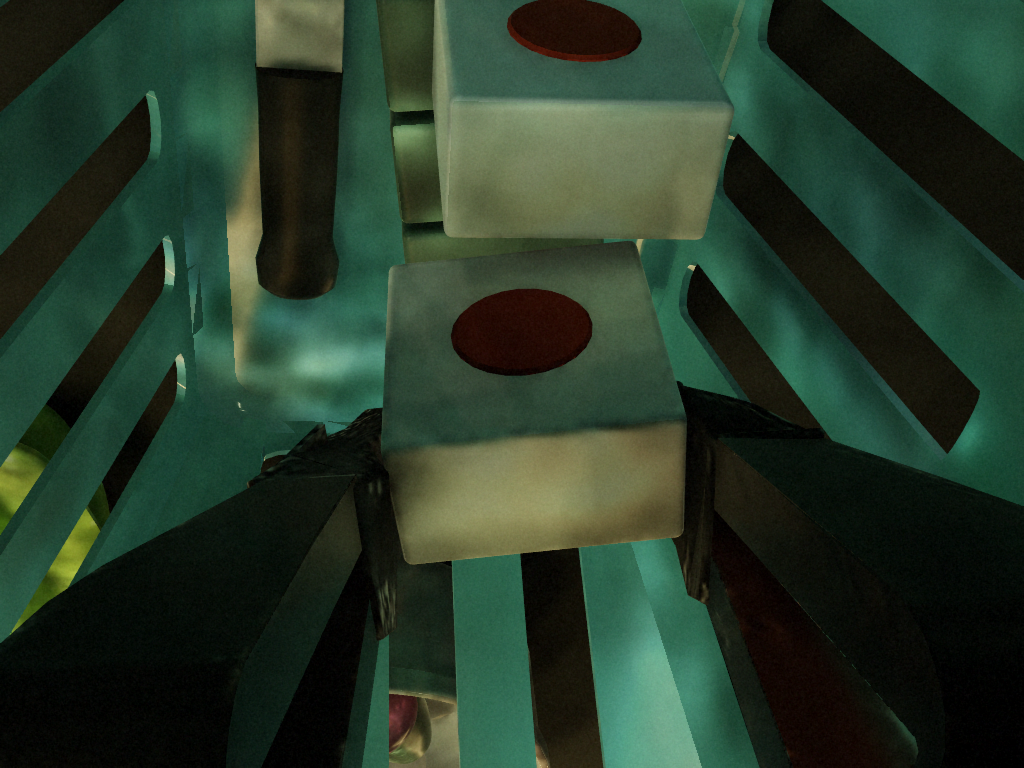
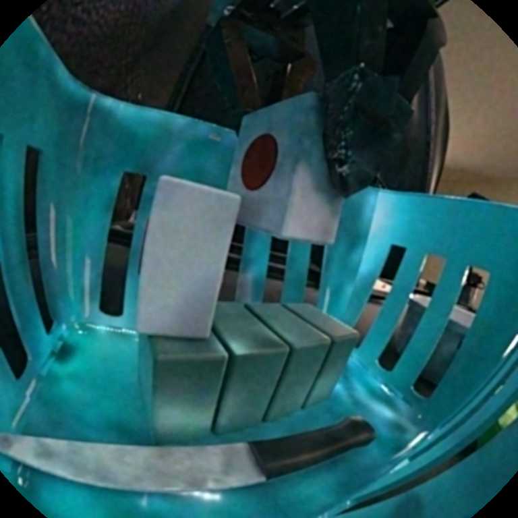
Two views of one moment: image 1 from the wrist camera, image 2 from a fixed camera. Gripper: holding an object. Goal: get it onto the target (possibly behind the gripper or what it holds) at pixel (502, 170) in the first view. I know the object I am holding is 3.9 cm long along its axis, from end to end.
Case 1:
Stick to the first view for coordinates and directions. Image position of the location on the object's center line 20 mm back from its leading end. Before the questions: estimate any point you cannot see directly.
(527, 394)
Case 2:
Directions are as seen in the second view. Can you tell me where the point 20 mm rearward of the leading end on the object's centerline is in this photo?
(284, 169)
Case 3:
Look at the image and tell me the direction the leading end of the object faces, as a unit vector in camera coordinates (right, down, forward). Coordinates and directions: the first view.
[-0.06, -0.63, 0.78]
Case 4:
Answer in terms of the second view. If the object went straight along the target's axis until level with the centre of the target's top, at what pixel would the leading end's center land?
(247, 322)
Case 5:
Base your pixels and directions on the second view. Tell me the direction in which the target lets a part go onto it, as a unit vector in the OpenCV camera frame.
[-0.25, 0.96, 0.15]
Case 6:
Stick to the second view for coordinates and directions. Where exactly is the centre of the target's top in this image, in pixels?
(238, 321)
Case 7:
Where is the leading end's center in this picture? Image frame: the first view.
(517, 308)
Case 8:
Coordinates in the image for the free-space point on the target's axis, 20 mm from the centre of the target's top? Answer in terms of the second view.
(252, 266)
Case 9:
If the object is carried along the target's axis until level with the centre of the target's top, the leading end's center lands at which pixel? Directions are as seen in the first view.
(498, 187)
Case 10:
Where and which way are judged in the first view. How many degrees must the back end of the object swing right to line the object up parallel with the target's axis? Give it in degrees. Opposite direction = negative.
1
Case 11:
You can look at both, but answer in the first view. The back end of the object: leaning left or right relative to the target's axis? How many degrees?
1° left
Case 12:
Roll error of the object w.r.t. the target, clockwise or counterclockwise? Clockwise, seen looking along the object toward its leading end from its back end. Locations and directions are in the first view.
Counterclockwise
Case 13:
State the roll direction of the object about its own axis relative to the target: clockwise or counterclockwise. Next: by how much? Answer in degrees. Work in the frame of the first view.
3° counterclockwise
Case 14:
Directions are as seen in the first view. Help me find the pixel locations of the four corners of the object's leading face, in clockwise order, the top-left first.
(387, 262), (636, 236), (637, 350), (408, 374)
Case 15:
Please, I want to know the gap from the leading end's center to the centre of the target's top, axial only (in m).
0.0324
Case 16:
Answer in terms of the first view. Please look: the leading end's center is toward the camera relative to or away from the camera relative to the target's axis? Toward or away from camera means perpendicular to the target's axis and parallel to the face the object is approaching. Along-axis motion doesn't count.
Away
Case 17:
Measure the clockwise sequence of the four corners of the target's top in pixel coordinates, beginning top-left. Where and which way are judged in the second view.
(195, 299), (239, 301), (292, 347), (235, 354)
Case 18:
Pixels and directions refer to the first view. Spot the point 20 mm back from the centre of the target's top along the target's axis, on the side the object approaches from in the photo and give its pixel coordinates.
(514, 240)
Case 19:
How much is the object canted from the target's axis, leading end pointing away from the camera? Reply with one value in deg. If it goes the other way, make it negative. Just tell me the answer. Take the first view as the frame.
4
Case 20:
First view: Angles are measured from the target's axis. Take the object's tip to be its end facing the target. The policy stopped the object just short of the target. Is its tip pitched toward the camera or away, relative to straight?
Its tip is pitched away from the camera.
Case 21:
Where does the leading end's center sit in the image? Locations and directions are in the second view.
(271, 230)
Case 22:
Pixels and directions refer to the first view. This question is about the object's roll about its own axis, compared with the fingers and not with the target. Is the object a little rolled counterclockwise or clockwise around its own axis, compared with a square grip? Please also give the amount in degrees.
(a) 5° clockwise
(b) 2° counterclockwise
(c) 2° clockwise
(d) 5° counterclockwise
b
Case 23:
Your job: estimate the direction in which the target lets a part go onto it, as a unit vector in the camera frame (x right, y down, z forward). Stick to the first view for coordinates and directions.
[-0.09, -0.68, 0.73]
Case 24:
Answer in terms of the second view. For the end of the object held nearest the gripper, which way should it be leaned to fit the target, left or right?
right
